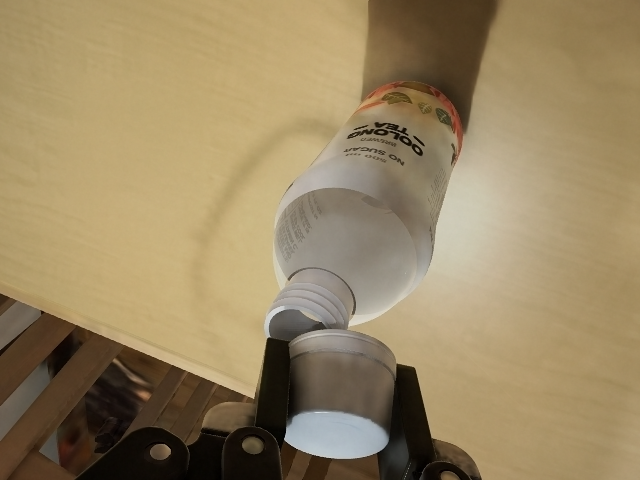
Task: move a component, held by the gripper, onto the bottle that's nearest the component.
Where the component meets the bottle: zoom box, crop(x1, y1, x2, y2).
crop(210, 150, 520, 460)
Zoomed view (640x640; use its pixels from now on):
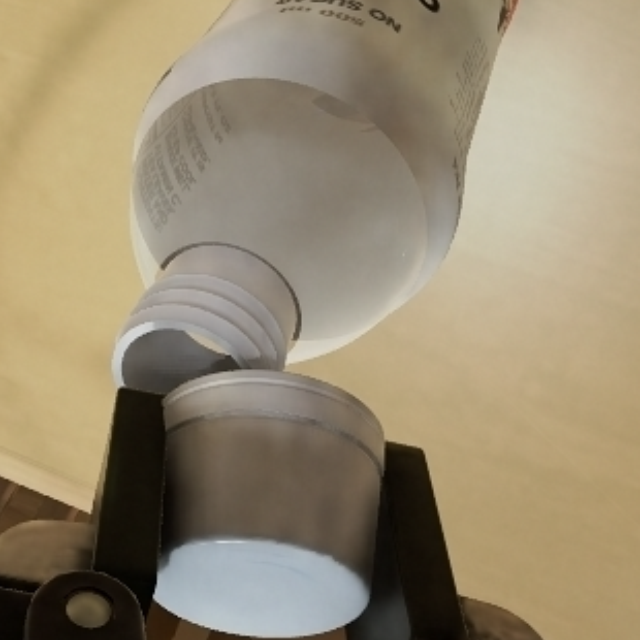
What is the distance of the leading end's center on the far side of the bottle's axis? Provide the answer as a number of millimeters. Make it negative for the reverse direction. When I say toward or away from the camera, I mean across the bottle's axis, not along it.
-11.5
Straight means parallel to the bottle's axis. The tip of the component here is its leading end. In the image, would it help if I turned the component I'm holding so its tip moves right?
Yes
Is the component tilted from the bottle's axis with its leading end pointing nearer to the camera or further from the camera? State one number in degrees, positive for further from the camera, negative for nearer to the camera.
-11
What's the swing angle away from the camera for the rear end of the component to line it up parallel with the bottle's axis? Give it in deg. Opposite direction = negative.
-11
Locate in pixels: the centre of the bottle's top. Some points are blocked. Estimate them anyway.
(185, 384)
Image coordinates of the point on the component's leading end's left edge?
(155, 409)
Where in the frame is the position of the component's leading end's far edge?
(233, 485)
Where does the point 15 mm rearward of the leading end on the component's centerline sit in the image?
(259, 533)
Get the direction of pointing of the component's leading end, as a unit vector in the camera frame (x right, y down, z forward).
[0.10, -0.72, 0.68]
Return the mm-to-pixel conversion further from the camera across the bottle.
4.5
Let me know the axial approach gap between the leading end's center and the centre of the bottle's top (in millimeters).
12.8
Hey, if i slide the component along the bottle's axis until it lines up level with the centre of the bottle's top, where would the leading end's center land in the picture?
(291, 376)
